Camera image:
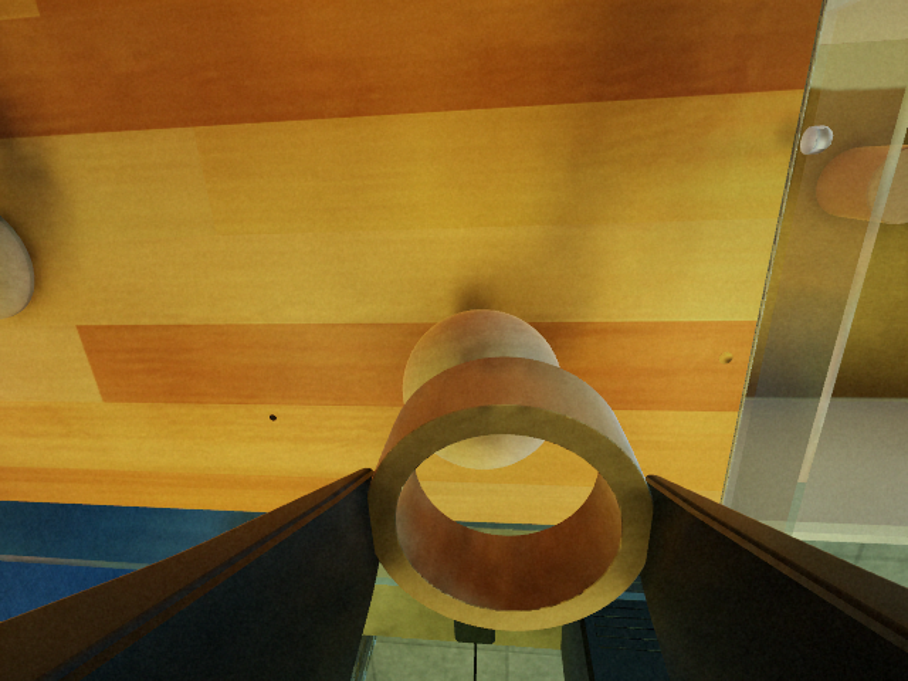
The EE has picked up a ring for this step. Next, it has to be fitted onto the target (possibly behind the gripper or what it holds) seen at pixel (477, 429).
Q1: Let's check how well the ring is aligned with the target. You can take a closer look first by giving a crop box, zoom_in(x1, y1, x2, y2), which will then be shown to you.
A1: zoom_in(320, 280, 670, 630)
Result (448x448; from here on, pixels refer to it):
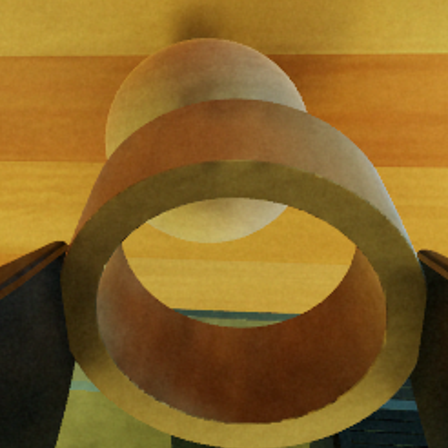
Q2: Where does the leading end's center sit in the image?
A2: (236, 236)
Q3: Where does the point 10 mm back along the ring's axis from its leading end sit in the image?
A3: (237, 287)
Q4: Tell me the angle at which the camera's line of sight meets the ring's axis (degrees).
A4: 37°
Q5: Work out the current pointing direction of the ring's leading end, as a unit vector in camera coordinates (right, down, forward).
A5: [0.09, -0.36, 0.93]
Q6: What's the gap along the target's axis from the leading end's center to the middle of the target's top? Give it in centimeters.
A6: 1.85 cm
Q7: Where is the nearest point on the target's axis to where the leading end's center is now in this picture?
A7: (192, 263)
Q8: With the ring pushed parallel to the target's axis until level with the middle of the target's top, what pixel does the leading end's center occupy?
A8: (236, 168)
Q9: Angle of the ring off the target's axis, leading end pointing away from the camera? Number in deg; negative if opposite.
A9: 0
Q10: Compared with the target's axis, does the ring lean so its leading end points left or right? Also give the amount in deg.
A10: Left, 1°
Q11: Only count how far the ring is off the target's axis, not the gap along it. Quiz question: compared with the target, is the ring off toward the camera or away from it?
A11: Toward it
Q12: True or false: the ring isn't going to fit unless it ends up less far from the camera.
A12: False
